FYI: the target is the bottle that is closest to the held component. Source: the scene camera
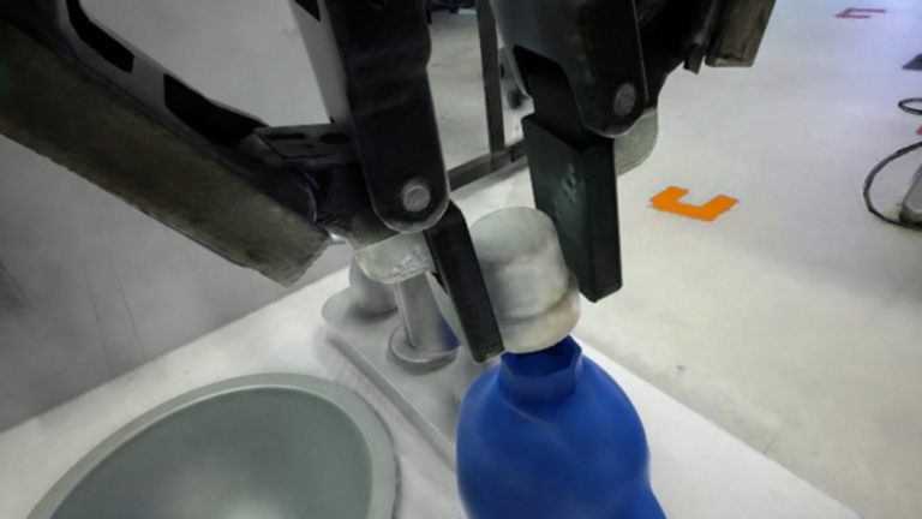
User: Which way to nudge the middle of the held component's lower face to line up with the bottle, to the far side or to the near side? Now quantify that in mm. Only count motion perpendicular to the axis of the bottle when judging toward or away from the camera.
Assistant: 2.1 mm to the far side
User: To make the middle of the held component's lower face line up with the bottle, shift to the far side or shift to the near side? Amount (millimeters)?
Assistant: 2.1 mm to the far side
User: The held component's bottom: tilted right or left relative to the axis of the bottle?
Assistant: Right
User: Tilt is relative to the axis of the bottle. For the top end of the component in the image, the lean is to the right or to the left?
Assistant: left
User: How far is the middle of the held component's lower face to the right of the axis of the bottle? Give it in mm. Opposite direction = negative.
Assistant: -2.5
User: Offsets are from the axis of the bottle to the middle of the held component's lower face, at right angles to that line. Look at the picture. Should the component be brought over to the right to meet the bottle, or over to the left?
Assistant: right
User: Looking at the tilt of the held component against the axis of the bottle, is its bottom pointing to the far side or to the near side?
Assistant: Far side
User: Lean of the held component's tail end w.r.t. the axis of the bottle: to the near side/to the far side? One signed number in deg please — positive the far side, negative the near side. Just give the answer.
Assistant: -6
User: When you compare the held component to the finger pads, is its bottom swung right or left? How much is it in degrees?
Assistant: 1 degree left
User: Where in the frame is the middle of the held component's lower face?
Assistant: (526, 313)
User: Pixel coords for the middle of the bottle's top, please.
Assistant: (540, 351)
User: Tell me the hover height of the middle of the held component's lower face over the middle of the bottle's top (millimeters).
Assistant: 13.9
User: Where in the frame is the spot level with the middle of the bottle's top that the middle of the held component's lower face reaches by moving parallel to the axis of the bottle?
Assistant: (530, 358)
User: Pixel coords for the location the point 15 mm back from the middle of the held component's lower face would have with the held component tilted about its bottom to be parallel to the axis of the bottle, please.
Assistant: (522, 258)
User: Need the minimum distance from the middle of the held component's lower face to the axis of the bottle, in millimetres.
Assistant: 3.2
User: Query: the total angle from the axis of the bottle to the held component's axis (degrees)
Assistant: 8
